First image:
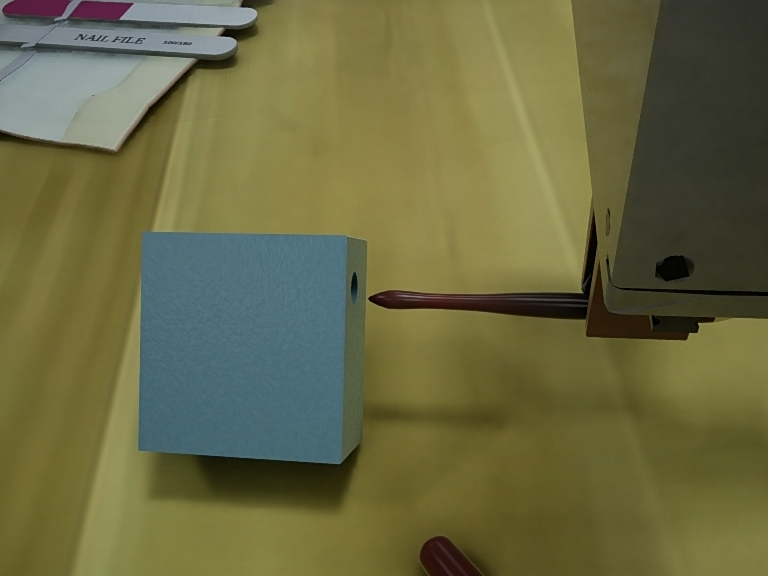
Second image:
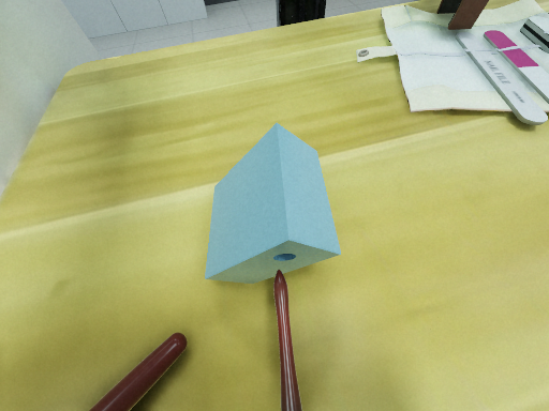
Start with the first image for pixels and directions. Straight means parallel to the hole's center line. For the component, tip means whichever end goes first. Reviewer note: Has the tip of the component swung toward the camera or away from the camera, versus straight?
The tip has swung 1.8° toward the camera.
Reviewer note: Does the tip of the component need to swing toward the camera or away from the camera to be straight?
The tip needs to swing 1.8° away from the camera.
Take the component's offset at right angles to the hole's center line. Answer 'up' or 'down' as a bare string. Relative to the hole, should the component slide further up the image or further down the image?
up
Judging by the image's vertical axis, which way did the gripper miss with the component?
Down
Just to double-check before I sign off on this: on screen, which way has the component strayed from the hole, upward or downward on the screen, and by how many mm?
Downward, 3 mm
